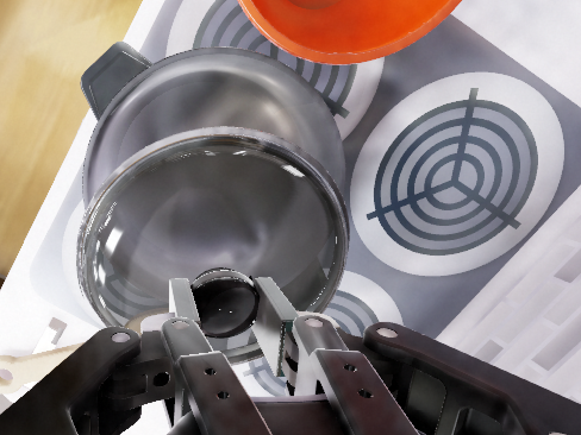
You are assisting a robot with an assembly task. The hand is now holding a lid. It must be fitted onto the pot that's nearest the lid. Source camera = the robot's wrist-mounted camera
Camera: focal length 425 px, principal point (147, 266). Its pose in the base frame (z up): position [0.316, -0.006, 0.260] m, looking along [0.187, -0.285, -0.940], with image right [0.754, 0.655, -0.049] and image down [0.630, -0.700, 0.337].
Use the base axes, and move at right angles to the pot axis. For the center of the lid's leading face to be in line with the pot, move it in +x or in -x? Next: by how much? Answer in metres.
-x, 0.0206 m

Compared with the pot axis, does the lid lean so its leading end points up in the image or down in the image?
Up

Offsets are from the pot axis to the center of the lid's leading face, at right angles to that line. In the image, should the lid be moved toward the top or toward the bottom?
Top

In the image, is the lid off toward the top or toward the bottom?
Bottom

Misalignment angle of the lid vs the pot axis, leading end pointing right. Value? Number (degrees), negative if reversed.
-3.2

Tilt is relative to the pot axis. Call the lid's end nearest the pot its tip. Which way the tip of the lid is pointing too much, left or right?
It points too much to the left.

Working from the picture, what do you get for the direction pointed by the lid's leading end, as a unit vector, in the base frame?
[-0.19, 0.13, -0.97]

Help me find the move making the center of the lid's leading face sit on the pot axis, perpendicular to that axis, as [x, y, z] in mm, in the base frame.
[-20.6, 21.5, 0.0]

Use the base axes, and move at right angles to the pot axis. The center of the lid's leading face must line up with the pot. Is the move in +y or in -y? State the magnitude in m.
+y, 0.0215 m

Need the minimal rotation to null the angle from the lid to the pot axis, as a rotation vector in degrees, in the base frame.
[-8, -11, 0]

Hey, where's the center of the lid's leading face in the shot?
(210, 261)

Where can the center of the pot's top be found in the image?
(207, 190)

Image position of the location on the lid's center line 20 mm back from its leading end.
(217, 286)

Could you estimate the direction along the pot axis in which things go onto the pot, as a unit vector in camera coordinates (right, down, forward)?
[0.05, -0.34, 0.94]

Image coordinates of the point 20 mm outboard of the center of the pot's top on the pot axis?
(211, 198)

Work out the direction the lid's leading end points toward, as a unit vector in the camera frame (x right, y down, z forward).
[-0.01, -0.54, 0.84]

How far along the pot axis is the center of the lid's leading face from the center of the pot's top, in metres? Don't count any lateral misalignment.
Hard to tell when looking along the axis: roughly 0.0020 to 0.0230 m. A look from the side would help.

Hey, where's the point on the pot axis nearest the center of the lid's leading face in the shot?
(210, 196)

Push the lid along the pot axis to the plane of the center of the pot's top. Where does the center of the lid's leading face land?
(207, 251)
